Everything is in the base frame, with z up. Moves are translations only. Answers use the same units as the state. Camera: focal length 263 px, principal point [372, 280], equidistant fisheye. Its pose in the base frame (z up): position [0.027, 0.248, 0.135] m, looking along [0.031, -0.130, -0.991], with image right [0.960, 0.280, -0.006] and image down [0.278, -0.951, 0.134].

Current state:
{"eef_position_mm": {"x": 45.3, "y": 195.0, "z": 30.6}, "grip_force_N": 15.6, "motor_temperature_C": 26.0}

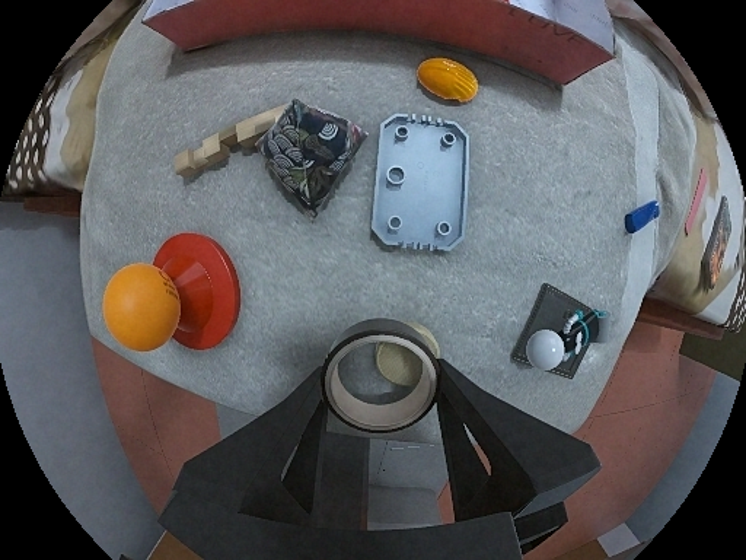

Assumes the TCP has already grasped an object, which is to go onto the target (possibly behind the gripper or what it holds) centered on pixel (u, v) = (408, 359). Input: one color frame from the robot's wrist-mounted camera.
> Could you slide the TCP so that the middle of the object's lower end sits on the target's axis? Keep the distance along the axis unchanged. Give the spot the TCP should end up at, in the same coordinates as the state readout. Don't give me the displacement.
{"x": 58.7, "y": 199.4, "z": 30.6}
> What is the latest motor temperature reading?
26.0 C
